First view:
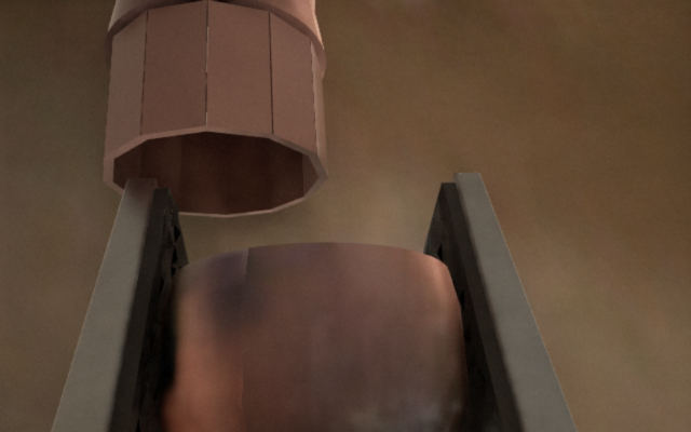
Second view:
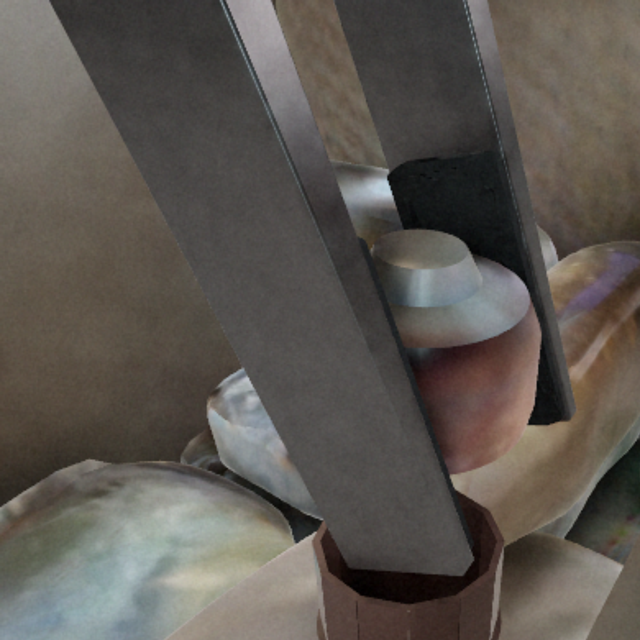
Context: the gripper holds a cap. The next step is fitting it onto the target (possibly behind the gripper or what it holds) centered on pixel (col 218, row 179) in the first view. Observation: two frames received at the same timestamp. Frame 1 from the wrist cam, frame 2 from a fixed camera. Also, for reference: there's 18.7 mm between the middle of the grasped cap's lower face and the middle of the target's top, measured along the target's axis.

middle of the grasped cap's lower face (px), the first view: (312, 283)
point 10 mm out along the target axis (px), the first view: (218, 240)
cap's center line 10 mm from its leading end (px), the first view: (314, 355)
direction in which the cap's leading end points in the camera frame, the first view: [-0.04, -0.94, 0.34]
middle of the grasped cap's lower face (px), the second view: (422, 410)
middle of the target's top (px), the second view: (410, 540)
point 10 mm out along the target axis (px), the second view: (410, 498)
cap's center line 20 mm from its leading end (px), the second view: (421, 309)
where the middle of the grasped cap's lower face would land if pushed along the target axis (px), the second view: (421, 490)
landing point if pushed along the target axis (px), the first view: (306, 163)

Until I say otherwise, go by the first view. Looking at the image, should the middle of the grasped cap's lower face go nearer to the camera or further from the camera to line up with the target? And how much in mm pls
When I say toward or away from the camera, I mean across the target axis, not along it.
5.7 mm further

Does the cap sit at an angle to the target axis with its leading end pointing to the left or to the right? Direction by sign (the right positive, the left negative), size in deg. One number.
1
